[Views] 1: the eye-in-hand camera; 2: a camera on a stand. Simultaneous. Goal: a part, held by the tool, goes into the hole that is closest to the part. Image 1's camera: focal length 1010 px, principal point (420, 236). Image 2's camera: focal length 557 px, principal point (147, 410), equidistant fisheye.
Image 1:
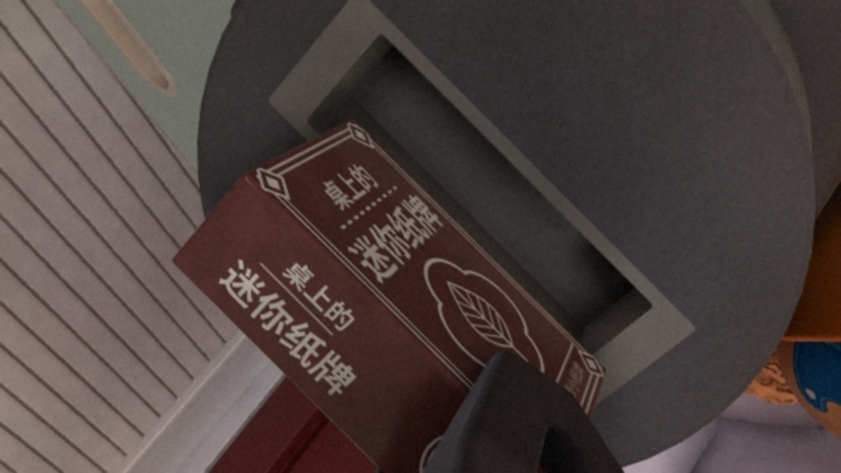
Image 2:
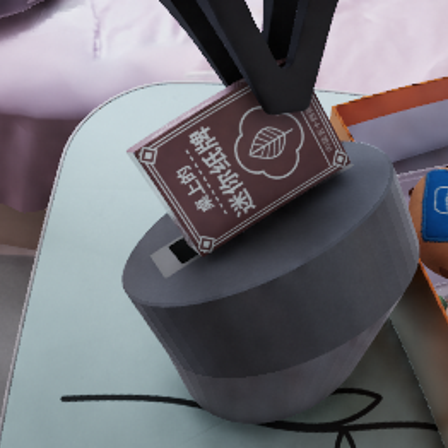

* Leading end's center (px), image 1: (444, 278)
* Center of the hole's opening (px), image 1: (475, 211)
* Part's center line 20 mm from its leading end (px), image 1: (409, 319)
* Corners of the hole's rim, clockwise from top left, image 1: (381, 32), (654, 306), (563, 378), (305, 120)
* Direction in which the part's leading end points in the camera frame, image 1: [0.30, -0.29, 0.91]
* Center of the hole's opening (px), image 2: (249, 209)
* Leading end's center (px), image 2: (269, 204)
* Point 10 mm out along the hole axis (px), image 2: (237, 186)
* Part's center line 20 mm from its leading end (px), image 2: (240, 154)
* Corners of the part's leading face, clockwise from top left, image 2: (189, 246), (326, 158), (352, 163), (203, 258)
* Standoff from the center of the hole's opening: 2.8 mm
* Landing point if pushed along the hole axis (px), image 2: (272, 210)
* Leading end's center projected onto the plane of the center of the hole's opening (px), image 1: (449, 272)
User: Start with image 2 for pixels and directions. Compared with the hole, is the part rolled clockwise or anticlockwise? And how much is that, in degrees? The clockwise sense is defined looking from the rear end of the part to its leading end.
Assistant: Anticlockwise, 1.0°
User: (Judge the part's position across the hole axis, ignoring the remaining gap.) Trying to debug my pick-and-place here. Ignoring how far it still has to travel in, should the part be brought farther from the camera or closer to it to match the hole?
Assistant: Farther
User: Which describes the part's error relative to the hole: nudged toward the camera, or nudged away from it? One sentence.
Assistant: It's nudged toward the camera.
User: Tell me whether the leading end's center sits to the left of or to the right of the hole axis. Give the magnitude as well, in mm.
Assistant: Right, 7.3 mm
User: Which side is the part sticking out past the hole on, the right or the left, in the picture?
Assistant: right
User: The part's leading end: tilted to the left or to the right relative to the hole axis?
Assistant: Right
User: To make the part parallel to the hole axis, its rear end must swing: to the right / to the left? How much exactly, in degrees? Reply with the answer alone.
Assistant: Right, 2.6°
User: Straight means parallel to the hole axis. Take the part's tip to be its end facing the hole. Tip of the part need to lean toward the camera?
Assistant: No
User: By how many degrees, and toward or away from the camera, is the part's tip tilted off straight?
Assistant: 3.9 degrees, toward the camera.
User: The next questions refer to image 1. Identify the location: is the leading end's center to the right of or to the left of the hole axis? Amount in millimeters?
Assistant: Left, 4.5 mm
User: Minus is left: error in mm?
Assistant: -4.5 mm
